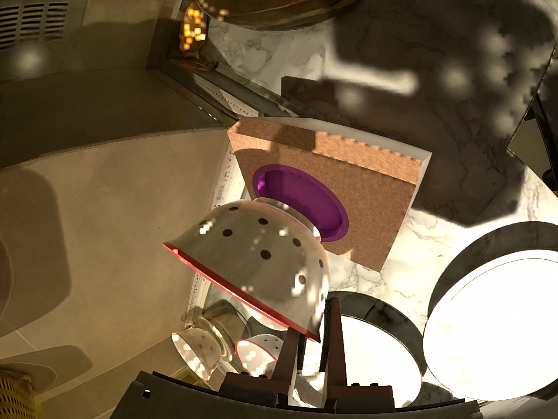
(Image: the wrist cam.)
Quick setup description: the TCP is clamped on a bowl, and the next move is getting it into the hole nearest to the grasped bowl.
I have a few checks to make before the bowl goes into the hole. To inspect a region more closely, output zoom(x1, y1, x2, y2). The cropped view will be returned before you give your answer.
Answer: zoom(190, 120, 460, 390)
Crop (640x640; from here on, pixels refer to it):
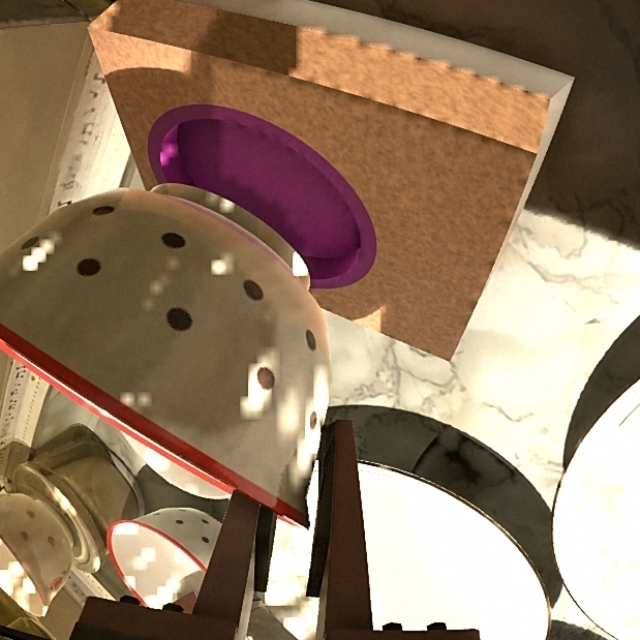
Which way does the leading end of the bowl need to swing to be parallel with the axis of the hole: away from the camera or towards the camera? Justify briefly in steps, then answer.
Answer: If it were straight, the bowl would be seen about 64° from end-on
It's seen about 69° from end-on
Its tail end leans 69 - 64 = 5° away from the camera, so its leading end points towards the camera
Final answer: Away
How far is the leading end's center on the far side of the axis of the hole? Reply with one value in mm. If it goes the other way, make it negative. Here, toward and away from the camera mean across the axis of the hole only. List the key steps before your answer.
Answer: Leading end at (226, 244), hole at (255, 206)
Gap along the axis ≈ 25.0 mm
Pushed straight in, it lands at (267, 184)
Its miss has a component of 25.4 px towards the camera
Scale that way ≈ 1.63 px/mm
Offset = 25.4 / 1.63 = 15.6 mm
Final answer: -15.6
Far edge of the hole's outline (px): (227, 247)
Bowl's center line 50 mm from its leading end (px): (133, 391)
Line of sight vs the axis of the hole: 60°
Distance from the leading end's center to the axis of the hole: 15.6 mm
